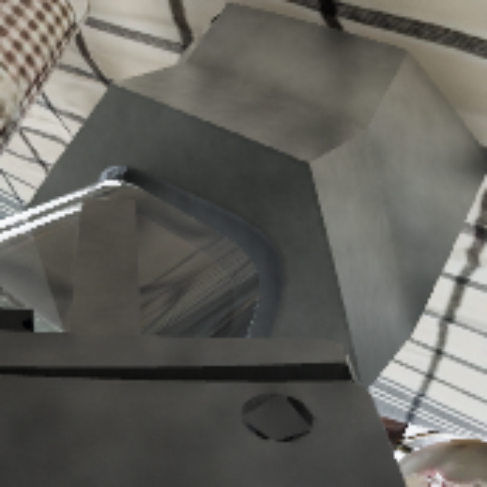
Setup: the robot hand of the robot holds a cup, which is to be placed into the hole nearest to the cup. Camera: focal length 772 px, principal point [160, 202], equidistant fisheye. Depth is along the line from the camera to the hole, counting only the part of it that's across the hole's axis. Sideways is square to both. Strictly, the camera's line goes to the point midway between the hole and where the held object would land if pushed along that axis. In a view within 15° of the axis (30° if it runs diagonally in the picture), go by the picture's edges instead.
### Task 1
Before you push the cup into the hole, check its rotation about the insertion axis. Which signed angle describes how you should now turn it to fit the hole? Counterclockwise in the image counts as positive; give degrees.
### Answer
+3°
